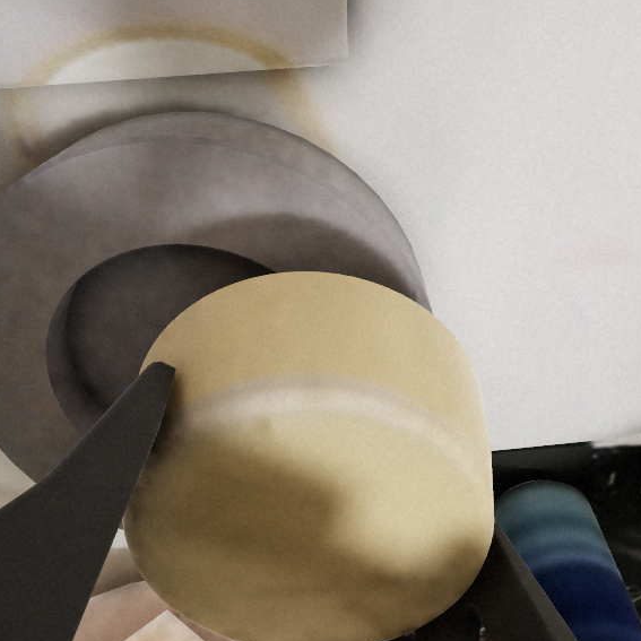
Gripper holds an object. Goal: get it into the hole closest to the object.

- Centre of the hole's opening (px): (198, 383)
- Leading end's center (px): (310, 427)
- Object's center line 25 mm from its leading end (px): (308, 530)
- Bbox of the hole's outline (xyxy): [46, 244, 346, 492]
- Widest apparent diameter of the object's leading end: 348 px
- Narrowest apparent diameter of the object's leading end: 275 px
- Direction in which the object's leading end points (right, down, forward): [-0.02, -0.51, 0.86]
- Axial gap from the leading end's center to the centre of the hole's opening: 23 mm
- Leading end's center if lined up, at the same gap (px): (175, 452)
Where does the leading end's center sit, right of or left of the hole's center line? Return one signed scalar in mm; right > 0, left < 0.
24
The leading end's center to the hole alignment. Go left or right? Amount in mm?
Left, 24 mm
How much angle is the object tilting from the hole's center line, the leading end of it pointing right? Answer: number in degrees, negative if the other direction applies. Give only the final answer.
-1
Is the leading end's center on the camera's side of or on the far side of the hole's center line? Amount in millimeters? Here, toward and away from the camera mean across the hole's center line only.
Camera's side, 12 mm
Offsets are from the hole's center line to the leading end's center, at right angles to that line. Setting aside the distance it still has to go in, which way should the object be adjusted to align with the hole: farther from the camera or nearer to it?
Farther
